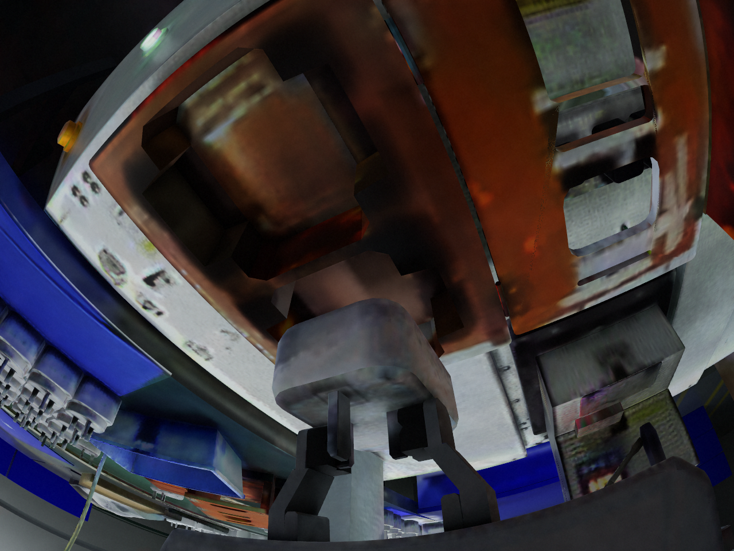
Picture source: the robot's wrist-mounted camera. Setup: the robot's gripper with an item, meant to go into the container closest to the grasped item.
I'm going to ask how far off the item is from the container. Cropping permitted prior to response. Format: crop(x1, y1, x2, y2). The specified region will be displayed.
crop(110, 90, 550, 530)
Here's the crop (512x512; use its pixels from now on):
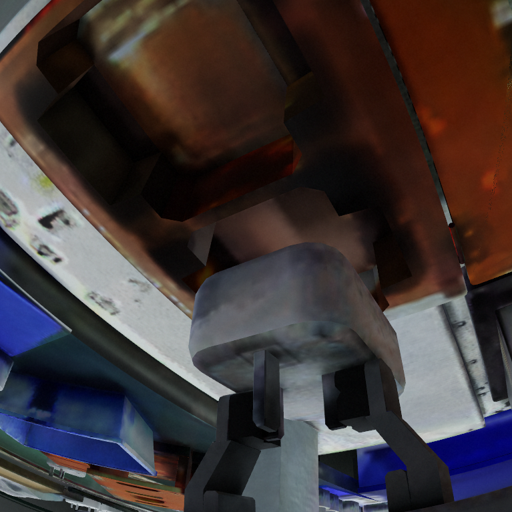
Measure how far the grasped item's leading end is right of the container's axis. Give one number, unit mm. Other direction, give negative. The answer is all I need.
3.7
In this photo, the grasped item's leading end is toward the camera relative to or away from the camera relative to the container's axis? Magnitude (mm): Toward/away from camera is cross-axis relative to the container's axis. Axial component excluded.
Toward, 6.1 mm
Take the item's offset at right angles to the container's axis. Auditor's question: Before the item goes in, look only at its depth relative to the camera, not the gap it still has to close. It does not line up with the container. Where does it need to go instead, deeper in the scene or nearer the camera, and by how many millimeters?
Deeper in the scene, 6.1 mm
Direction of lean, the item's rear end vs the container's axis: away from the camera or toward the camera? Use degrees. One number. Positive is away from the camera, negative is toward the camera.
3.2
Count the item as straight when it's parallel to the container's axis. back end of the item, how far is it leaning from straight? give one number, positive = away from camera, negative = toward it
+3.2°
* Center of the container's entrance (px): [296, 279]
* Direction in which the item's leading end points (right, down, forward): [-0.04, -0.68, 0.73]
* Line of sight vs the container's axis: 49.1°
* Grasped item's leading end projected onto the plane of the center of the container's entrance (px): [304, 270]
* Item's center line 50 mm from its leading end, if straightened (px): [305, 439]
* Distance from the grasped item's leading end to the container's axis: 7.2 mm
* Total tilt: 4.1°
